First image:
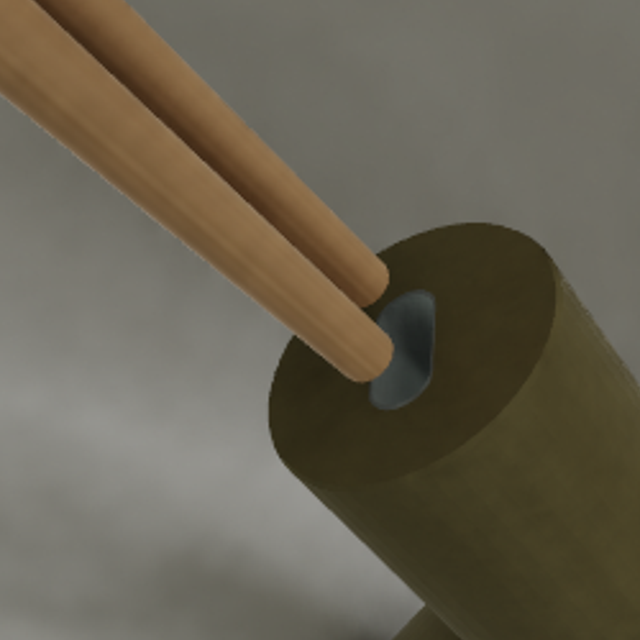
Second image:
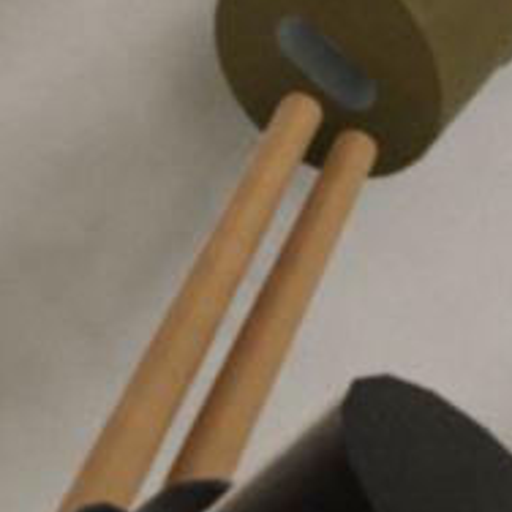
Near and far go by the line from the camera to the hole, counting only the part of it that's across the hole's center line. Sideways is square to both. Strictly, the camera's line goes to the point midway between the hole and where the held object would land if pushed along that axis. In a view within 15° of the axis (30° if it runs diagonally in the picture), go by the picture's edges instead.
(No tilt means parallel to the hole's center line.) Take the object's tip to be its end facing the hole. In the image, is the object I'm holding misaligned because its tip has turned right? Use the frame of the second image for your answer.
No
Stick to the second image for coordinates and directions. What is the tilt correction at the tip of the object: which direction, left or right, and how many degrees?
Right, 12°
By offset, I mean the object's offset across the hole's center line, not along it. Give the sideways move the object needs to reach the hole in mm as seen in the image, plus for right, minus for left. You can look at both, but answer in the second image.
-5.2 mm
